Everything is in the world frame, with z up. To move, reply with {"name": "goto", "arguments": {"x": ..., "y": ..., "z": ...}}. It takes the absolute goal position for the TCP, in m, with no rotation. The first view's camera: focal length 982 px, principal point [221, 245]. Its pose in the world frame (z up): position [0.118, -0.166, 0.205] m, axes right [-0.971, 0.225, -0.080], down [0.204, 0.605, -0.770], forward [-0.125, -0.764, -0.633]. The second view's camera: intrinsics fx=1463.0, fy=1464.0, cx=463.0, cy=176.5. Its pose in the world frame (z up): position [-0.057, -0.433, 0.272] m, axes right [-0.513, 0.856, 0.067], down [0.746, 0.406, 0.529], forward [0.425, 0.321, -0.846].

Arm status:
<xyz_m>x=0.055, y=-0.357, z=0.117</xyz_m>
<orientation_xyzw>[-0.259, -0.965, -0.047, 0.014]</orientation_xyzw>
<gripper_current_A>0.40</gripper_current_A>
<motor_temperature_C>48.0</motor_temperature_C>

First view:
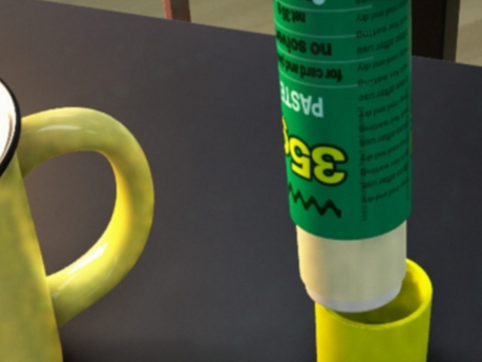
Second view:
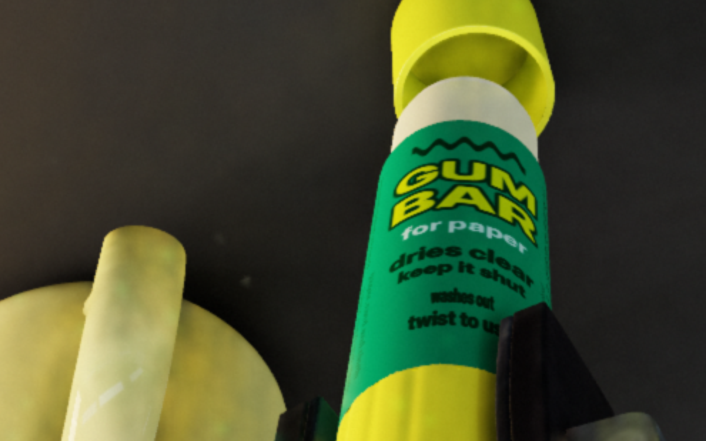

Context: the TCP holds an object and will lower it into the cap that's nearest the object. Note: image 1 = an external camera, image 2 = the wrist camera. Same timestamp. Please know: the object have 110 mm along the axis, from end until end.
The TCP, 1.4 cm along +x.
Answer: {"name": "goto", "arguments": {"x": 0.069, "y": -0.357, "z": 0.117}}
